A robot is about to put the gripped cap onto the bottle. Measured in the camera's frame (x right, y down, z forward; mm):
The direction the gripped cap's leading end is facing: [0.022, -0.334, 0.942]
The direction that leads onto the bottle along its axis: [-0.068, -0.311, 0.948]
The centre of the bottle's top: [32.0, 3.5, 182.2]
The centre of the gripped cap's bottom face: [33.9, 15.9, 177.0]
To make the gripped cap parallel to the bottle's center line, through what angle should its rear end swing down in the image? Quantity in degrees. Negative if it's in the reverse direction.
-1
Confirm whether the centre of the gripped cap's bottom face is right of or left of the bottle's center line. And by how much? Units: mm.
Right, 1.3 mm
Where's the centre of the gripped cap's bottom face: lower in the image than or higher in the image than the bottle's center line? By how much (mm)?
Lower, 10.2 mm
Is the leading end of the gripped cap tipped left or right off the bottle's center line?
Right
